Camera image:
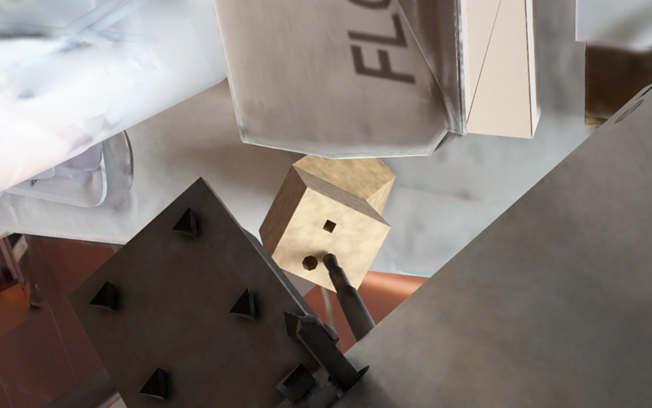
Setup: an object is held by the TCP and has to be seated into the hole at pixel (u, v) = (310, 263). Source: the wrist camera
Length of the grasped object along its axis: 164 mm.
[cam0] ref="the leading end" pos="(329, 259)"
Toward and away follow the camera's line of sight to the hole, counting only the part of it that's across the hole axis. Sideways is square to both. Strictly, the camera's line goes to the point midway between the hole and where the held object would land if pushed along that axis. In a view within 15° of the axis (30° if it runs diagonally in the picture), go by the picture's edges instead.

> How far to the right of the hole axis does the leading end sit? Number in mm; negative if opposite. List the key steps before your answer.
Leading end at (329, 259), hole at (310, 263)
Gap along the axis ≈ 4.2 mm
Pushed straight in, it lands at (327, 256)
Its miss has a component of 18.8 px to the right
Scale that way ≈ 2.11 px/mm
Offset = 18.8 / 2.11 = 8.9 mm
=> +8.9
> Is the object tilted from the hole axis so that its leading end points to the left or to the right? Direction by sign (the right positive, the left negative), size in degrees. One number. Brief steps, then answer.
Leading end at (329, 259)
50 mm back along its center line: (348, 297)
If it were straight, that would be at (351, 300)
The difference has a component of 2.1 px to the left
At about 2.51 px/mm, that's 2.1 / 2.51 = 0.8 mm
Its rear end leans asin(0.8 / 50) = 1° that way, so its leading end points to the right
=> +1
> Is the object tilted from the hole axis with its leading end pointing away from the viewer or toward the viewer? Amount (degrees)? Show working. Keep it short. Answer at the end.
If it were straight, the object would be seen about 22° from end-on
It's seen about 20° from end-on
Its rear end leans 22 - 20 = 2° toward the viewer, so its leading end points away from the viewer
=> 2° away
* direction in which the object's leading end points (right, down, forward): [-0.15, -0.23, 0.96]
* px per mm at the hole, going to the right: 2.1
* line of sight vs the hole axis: 21°
